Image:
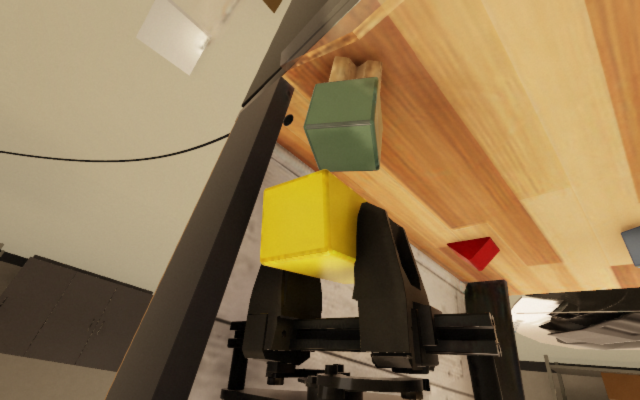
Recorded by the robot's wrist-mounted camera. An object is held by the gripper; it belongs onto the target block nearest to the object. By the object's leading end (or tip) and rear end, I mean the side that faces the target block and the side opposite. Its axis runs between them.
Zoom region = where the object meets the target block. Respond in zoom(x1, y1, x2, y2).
zoom(190, 40, 430, 280)
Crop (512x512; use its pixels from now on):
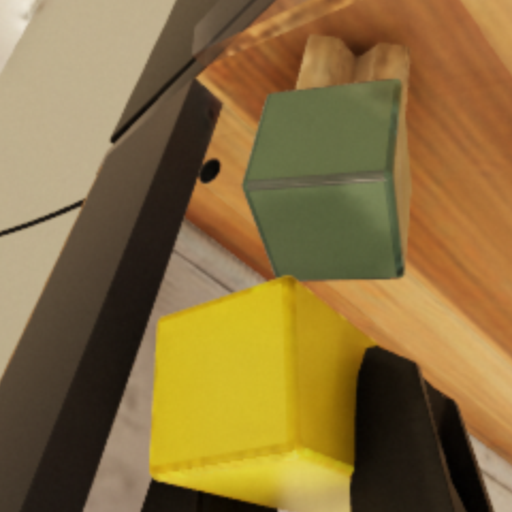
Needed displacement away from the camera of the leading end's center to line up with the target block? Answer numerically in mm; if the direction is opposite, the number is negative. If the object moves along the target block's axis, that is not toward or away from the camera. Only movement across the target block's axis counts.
-12.2
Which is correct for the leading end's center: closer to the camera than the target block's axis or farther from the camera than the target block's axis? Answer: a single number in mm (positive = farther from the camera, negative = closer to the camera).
12.2
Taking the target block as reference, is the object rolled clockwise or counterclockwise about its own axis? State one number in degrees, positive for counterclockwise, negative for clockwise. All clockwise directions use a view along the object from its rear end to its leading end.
19
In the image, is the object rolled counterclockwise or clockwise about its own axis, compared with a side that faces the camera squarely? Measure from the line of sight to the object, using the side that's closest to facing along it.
counterclockwise
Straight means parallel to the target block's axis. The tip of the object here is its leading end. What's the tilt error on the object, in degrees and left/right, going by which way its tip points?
11° left
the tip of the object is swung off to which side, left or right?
left
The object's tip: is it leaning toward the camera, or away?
toward
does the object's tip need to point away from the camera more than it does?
yes
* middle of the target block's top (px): [325, 236]
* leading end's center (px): [311, 352]
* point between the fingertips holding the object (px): [311, 389]
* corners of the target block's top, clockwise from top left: [237, 184], [393, 175], [403, 282], [273, 284]
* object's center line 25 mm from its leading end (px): [315, 477]
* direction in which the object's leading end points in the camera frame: [-0.01, -0.91, 0.41]
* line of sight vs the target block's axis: 47 deg
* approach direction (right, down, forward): [0.17, -0.83, 0.54]
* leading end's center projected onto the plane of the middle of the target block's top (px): [324, 275]
